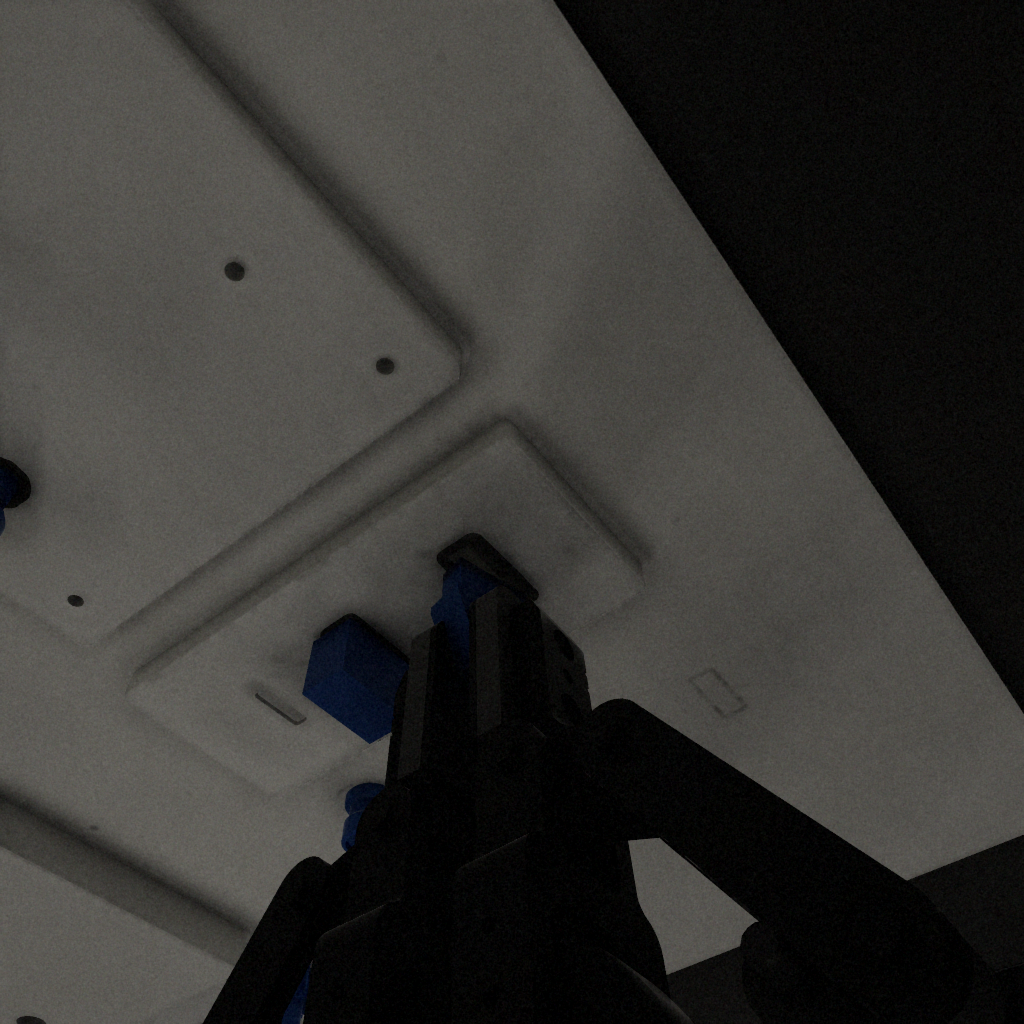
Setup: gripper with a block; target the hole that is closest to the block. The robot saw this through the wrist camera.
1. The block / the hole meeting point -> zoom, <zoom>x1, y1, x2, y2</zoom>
<zoom>420, 500, 550, 630</zoom>
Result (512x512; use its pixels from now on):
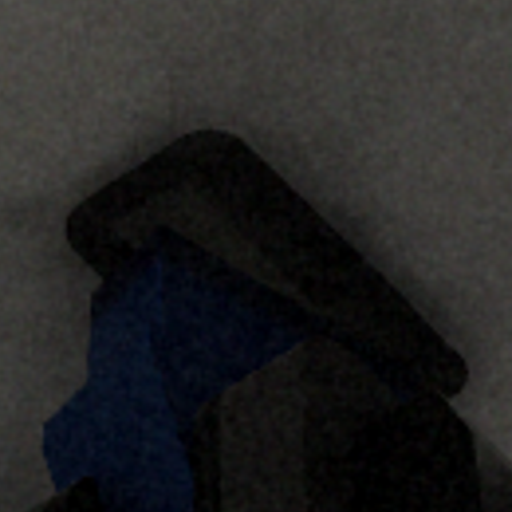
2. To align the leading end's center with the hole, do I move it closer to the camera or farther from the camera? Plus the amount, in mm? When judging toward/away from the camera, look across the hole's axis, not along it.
Closer, 2 mm
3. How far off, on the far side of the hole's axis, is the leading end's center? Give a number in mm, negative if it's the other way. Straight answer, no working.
+2
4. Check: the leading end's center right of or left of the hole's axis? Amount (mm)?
Left, 1 mm
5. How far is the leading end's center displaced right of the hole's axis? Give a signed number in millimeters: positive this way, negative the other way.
-1
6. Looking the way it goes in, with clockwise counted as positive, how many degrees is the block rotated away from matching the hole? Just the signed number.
-14
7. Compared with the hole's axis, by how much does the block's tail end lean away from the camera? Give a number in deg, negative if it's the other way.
0
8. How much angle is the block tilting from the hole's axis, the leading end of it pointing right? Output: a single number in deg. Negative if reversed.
0
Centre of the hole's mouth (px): (270, 303)
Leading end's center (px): (256, 335)
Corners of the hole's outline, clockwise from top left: (104, 229), (212, 160), (431, 374), (325, 437)
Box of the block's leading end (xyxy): [89, 223, 419, 442]
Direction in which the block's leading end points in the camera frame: [-0.03, -0.59, 0.80]
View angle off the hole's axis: 40°
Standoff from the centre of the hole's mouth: 0 mm
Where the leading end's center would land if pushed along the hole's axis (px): (256, 331)
